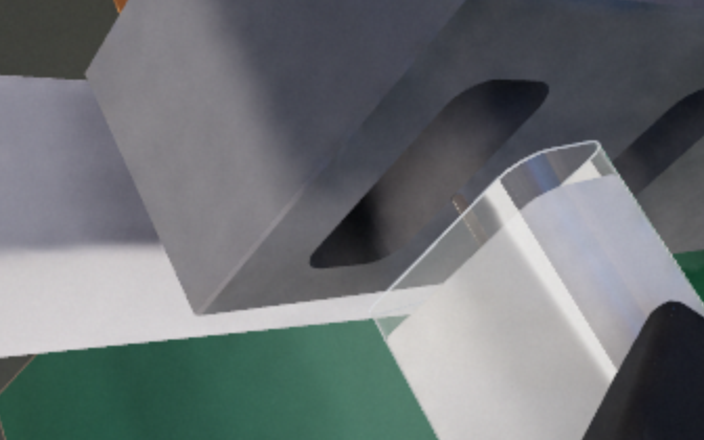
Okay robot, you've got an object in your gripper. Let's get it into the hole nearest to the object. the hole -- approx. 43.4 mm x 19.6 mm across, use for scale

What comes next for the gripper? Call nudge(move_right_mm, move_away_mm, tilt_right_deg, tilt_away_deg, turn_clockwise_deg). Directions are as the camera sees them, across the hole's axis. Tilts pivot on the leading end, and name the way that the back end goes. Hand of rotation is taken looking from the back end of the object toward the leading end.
nudge(-2.7, 1.2, 0, -4, 7)
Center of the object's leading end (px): (456, 196)
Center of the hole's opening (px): (424, 180)
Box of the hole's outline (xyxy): [309, 79, 548, 268]
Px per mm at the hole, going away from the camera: 2.8
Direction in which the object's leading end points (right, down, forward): [-0.45, -0.83, 0.34]
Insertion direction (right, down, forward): [-0.42, -0.81, 0.41]

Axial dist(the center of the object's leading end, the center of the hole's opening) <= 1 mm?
No
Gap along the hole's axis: 5 mm
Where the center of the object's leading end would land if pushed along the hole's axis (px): (439, 168)
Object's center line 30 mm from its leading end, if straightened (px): (565, 382)
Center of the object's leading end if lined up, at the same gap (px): (441, 208)
